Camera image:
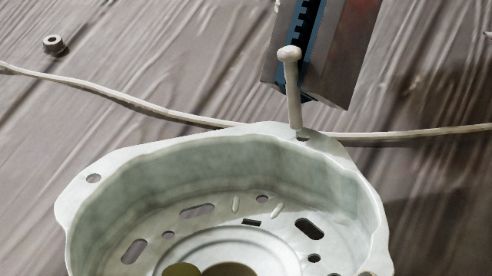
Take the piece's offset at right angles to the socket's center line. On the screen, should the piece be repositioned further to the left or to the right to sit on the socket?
It should be repositioned further to the right.

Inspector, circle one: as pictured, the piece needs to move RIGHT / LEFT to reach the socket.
Right

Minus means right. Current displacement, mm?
2.0 mm

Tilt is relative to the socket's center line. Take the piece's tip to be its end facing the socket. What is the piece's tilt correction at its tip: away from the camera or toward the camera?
The tip needs 7° away from the camera.

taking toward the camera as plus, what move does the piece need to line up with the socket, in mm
+2.7 mm
